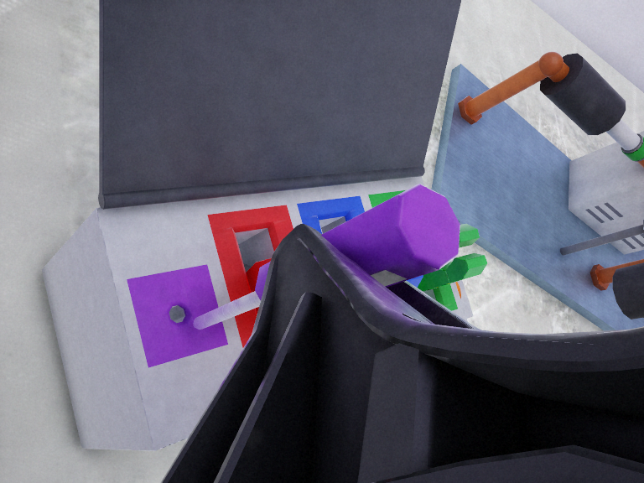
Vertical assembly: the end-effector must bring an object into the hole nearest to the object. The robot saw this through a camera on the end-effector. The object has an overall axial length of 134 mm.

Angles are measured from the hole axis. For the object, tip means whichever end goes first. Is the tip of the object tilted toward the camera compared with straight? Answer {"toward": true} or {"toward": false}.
{"toward": false}
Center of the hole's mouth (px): (179, 313)
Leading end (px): (196, 324)
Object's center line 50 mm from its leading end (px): (251, 301)
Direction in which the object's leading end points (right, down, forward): [-0.53, 0.27, 0.80]
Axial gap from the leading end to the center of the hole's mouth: 0.0025 m
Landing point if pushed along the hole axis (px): (193, 325)
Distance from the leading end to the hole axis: 0.0075 m
